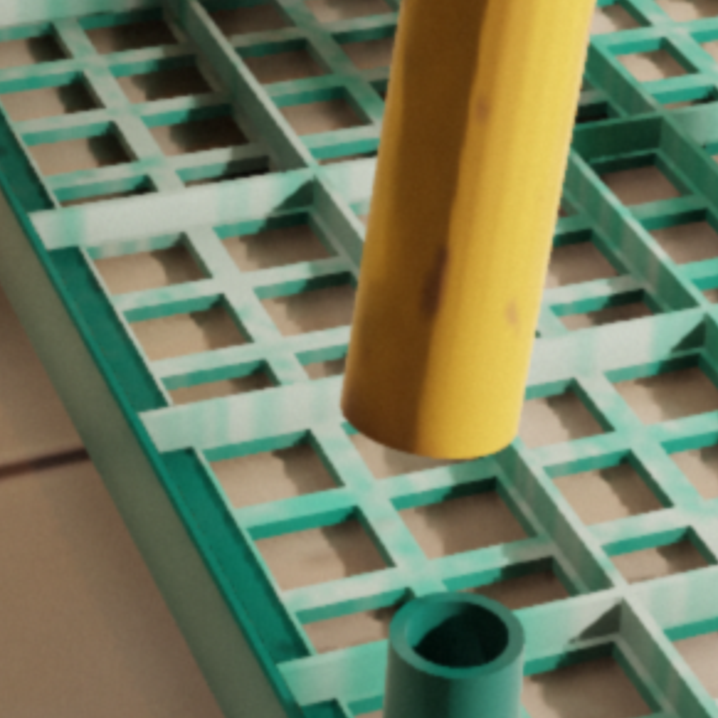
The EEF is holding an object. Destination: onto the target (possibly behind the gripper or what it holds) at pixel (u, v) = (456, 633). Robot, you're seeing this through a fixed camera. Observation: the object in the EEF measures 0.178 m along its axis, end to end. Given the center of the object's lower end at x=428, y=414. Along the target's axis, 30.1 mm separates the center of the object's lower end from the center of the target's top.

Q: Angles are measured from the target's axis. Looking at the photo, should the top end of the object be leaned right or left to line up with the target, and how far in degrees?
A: Left, 5.2°
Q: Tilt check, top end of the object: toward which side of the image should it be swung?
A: Left
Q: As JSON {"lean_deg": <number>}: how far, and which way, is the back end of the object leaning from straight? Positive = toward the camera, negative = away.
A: {"lean_deg": -7.6}
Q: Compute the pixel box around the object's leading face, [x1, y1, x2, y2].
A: [339, 371, 517, 458]
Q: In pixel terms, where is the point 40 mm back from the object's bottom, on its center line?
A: x=486, y=71
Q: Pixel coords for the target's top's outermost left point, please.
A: x=388, y=628
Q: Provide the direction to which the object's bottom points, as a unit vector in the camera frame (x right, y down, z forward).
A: [-0.14, 0.90, 0.41]
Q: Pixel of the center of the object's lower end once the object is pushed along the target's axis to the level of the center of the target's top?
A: x=415, y=630
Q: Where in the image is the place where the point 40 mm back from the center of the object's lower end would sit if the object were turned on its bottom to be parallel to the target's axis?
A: x=449, y=89
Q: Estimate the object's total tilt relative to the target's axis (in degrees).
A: 9.2 deg
